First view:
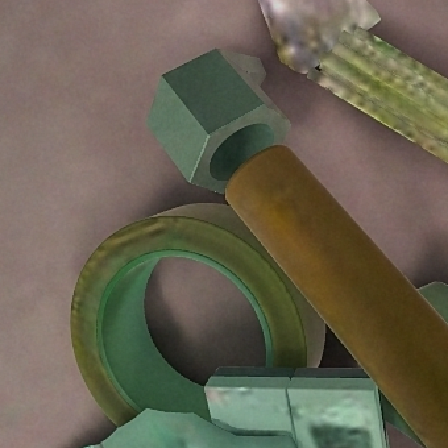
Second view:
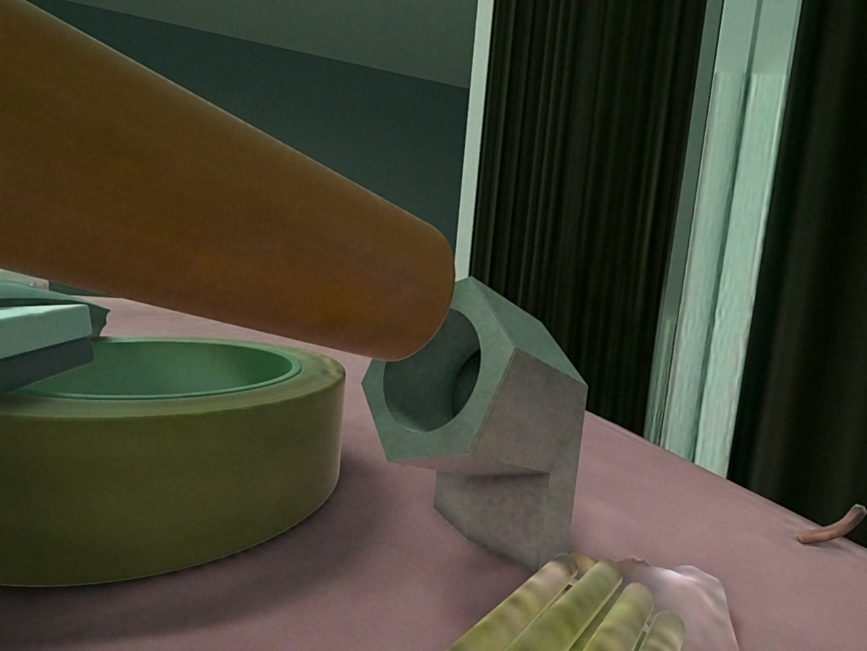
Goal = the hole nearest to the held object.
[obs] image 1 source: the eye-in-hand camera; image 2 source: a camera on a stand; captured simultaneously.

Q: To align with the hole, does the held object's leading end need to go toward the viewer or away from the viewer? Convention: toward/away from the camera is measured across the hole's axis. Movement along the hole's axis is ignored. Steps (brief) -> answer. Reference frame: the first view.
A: The first view: leading end at x=256, y=172, hole at x=242, y=152
The second view: leading end at x=405, y=293, hole at x=428, y=367
Let g be the gap along the axis, d the offset away from the first view's camera, and s the offset to the right in the first view
s ≈ -0.4 mm
In the first view it looks 7.6 mm out along the axis: 0.86 g + 0.52 d = 7.6
In the second view it looks -11.4 mm across the axis (down is positive): 0.96 d + 0.29 s = -11.4
Solving: g = 15.9 mm, d = -11.8 mm
Answer: away

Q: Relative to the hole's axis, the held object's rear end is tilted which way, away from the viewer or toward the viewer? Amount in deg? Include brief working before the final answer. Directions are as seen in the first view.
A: Leading end at x=256, y=172
50 mm back along its center line: x=356, y=289
If it were straight, that would be at x=351, y=290
The difference has a component of 3.6 px away from the viewer
At about 0.81 px/mm, that's 3.6 / 0.81 = 4.4 mm
Its rear end leans asin(4.4 / 50) = 5° that way, so its leading end points toward the viewer
Answer: away, 5 degrees

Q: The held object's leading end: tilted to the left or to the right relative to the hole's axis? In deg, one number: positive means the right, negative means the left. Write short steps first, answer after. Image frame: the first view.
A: Leading end at x=256, y=172
50 mm back along its center line: x=356, y=289
If it were straight, that would be at x=351, y=290
The difference has a component of 4.4 px to the right
At about 3.4 px/mm, that's 4.4 / 3.4 = 1.3 mm
Its rear end leans asin(1.3 / 50) = 1° that way, so its leading end points to the left
Answer: -1
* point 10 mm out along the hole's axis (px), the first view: x=258, y=172
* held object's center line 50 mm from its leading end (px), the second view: x=97, y=173
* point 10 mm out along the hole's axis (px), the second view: x=395, y=354
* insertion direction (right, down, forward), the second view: [0.64, 0.32, 0.69]
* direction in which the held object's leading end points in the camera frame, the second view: [0.68, 0.23, 0.70]
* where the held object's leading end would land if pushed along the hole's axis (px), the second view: x=457, y=320
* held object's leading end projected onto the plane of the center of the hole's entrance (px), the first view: x=230, y=139

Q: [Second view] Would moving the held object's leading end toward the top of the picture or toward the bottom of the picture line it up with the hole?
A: down
